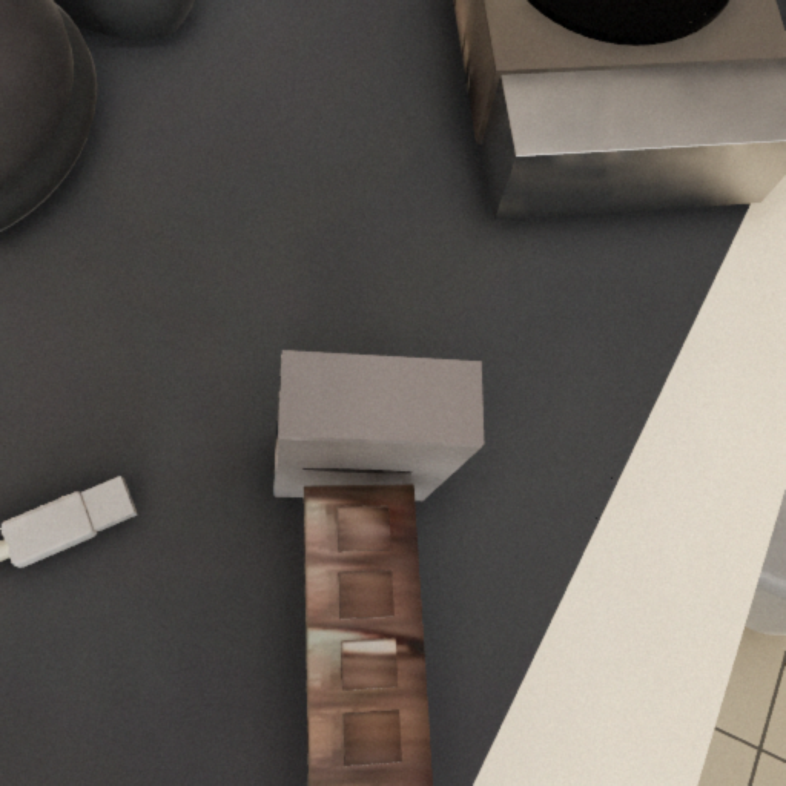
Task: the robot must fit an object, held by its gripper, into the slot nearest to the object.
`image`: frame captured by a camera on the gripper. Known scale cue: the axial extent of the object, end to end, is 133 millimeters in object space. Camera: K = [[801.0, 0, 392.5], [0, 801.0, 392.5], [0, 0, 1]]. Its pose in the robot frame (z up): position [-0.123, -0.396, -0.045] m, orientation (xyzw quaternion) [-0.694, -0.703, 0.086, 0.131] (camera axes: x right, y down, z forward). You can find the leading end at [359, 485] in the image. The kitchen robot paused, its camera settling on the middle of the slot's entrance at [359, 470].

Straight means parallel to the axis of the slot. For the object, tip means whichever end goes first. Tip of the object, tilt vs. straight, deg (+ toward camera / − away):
-2.1°

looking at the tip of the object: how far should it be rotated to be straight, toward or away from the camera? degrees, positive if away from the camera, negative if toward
-2.1°

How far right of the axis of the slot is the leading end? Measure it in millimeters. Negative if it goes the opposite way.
0.0

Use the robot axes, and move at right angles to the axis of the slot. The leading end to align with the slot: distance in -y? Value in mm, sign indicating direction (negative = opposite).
0.0

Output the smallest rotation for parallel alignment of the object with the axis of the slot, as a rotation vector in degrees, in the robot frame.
[0, 2, -3]

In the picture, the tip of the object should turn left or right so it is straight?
right

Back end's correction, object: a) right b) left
b

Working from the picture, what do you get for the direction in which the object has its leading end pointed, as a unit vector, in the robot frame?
[-1.00, -0.05, -0.04]

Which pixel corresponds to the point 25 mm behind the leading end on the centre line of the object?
[363, 586]

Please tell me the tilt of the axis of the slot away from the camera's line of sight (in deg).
77.9

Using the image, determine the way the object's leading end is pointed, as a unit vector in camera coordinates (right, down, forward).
[-0.05, -0.94, 0.33]

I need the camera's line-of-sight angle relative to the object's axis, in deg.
76.9

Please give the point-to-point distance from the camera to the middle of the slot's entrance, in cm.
20.5 cm

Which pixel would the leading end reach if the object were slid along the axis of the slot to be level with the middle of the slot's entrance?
[359, 470]

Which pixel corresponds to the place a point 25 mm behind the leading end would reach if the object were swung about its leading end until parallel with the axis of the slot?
[357, 587]
